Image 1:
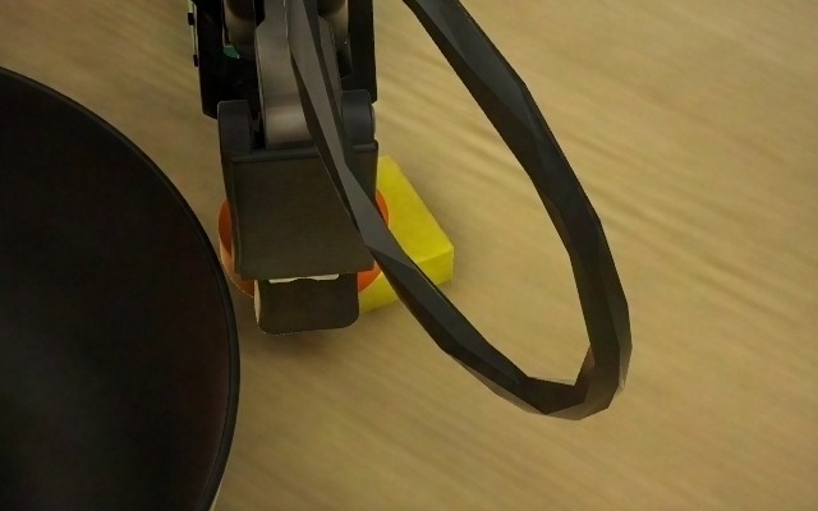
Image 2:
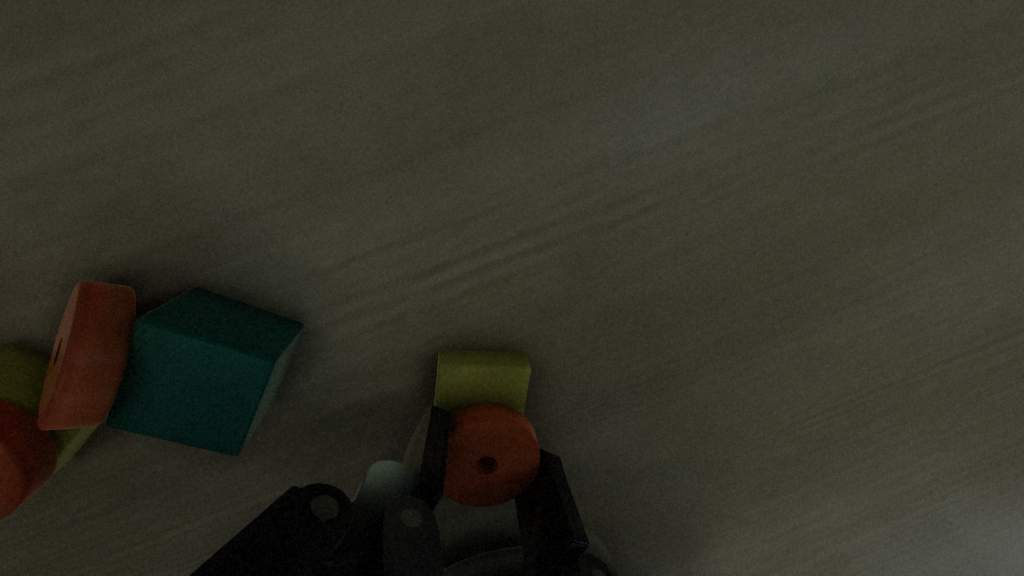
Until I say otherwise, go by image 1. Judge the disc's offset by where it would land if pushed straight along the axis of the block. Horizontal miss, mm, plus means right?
-12 mm

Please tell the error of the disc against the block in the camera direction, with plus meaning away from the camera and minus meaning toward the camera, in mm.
-9 mm

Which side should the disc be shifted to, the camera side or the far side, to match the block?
The far side, 9 mm.

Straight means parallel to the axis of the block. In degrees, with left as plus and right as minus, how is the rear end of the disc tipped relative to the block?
+3°

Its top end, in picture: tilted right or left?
left

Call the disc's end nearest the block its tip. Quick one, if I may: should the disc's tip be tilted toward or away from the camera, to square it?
Away
